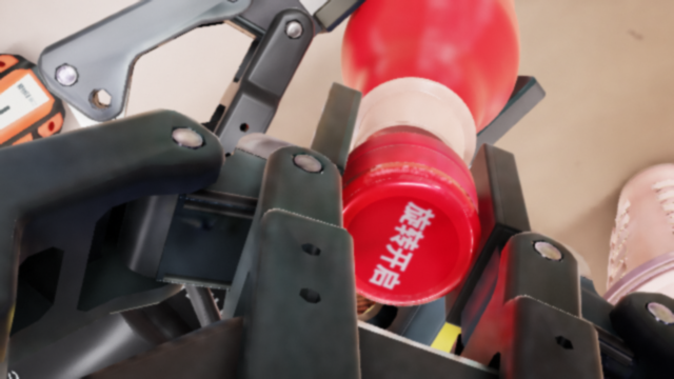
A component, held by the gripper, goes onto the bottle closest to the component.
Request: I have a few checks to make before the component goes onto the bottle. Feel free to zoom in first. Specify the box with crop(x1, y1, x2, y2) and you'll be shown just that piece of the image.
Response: crop(310, 80, 570, 340)
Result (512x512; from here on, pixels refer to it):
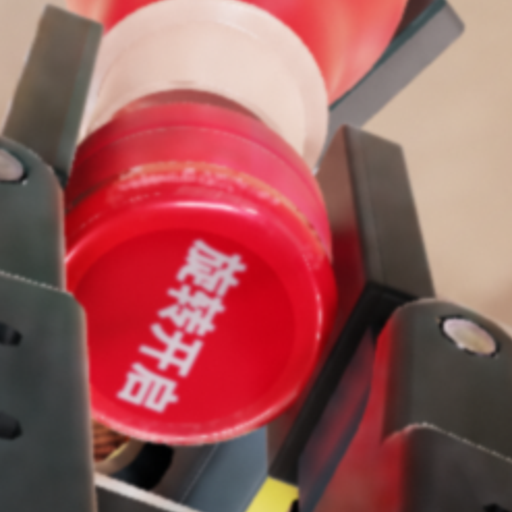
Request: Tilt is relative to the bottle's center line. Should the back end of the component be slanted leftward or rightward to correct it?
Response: It should be slanted leftward.
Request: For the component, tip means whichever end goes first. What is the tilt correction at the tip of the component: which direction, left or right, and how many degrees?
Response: Right, 5°
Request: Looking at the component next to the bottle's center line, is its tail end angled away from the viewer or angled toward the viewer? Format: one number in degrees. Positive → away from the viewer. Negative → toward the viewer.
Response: -2
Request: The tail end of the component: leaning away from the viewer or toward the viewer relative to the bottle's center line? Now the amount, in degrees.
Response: toward, 2°
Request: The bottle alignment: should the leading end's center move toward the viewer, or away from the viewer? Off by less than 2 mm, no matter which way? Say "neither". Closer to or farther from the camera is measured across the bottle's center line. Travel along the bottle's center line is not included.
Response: neither
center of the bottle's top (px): (186, 185)
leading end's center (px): (183, 229)
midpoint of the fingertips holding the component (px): (187, 161)
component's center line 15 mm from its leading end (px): (181, 305)
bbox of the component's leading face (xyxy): [44, 98, 327, 349]
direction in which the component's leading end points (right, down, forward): [0.09, -0.45, 0.89]
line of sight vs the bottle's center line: 27°
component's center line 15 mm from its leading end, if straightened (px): (166, 306)
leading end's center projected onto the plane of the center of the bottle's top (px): (193, 189)
